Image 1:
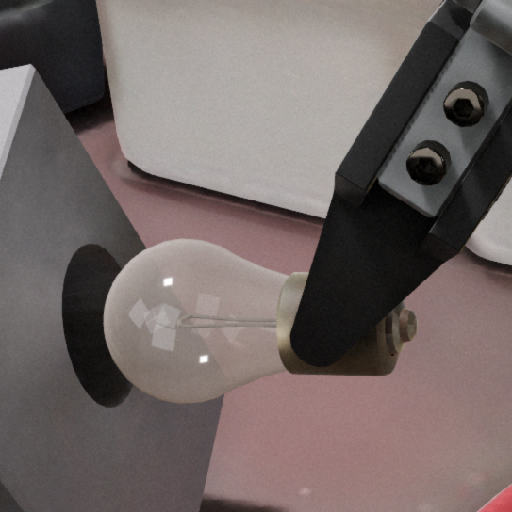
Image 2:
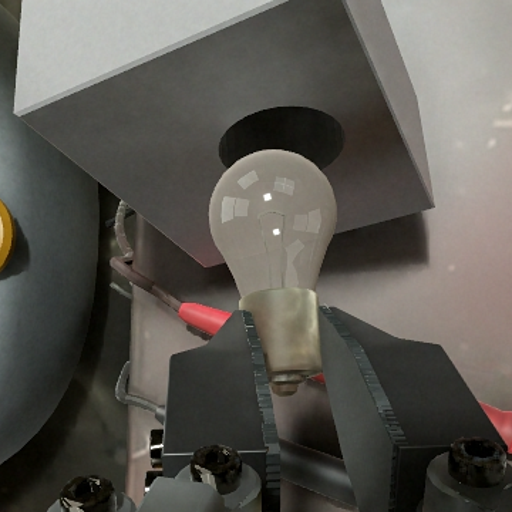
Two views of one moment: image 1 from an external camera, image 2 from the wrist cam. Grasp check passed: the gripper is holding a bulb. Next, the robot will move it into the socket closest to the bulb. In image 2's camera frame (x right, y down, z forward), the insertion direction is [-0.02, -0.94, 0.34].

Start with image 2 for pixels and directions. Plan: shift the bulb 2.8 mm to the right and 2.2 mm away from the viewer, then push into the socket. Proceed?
No. Tilt the bulb's tail end 10° toward the viewer, pivoting on its leading end. Then make that move, and slide it straight in.
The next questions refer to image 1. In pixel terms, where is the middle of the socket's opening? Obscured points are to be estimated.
(101, 325)
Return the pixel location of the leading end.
(109, 319)
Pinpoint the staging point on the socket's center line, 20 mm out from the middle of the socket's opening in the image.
(218, 308)
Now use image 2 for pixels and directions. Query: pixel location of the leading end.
(267, 155)
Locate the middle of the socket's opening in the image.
(281, 147)
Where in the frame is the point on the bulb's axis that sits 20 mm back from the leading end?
(274, 251)
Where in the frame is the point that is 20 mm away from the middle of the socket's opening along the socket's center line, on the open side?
(288, 233)
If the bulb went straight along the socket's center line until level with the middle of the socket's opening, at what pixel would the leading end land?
(266, 142)
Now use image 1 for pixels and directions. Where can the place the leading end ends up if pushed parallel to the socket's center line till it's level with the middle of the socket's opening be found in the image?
(91, 322)
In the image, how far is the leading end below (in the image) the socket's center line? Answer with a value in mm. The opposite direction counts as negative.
-0.7
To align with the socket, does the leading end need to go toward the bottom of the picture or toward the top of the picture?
Down
